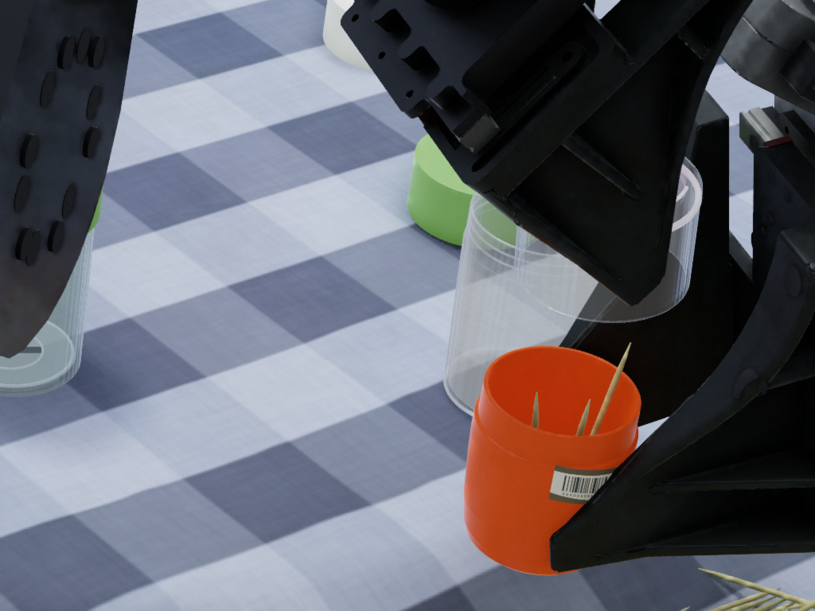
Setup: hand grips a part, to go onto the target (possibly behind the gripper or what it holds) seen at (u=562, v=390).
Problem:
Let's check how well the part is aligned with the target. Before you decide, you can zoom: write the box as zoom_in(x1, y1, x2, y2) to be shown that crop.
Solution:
zoom_in(400, 140, 750, 490)
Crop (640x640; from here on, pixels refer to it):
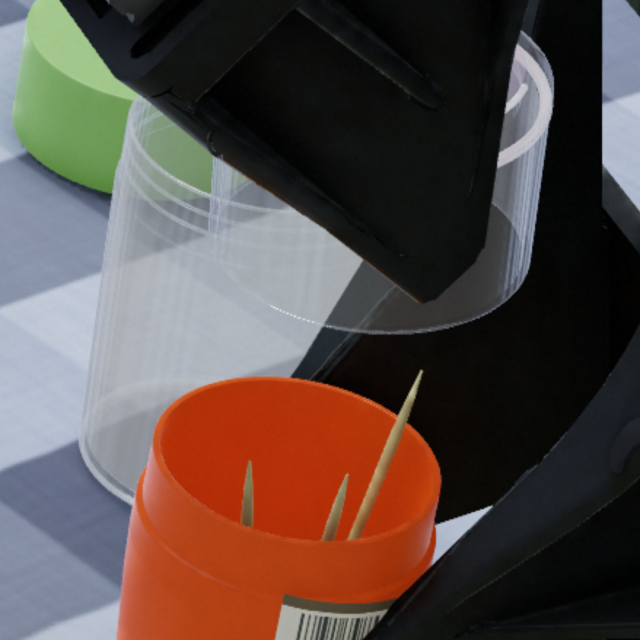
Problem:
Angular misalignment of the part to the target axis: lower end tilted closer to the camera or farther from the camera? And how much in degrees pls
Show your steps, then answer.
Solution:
If it were straight, the part would be seen about 59° from end-on
It's seen about 57° from end-on
Its tail end leans 59 - 57 = 2° closer to the camera, so its lower end points farther from the camera
So: farther, 2°
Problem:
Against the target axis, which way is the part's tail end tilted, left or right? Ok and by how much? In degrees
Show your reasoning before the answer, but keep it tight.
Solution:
Lower end at [369, 244]
10 mm back along its center line: [375, 188]
If it were straight, that would be at [380, 188]
The difference has a component of 5.3 px left
At about 6.77 px/mm, that's 5.3 / 6.77 = 0.8 mm
Its tail end leans asin(0.8 / 10) = 5° that way, so its lower end points right
So: left, 5°
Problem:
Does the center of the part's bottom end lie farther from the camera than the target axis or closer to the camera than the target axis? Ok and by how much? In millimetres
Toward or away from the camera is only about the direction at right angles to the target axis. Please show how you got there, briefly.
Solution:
Lower end at [369, 244], target at [297, 457]
Gap along the axis ≈ 38.1 mm
Pushed straight on, it lands at [327, 453]
Its miss has a component of 10.1 px farther from the camera
Scale that way ≈ 3.63 px/mm
Offset = 10.1 / 3.63 = 2.8 mm
So: farther, 2.8 mm
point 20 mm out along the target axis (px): [318, 349]
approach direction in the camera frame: [-0.13, 0.83, 0.54]
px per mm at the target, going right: 6.6
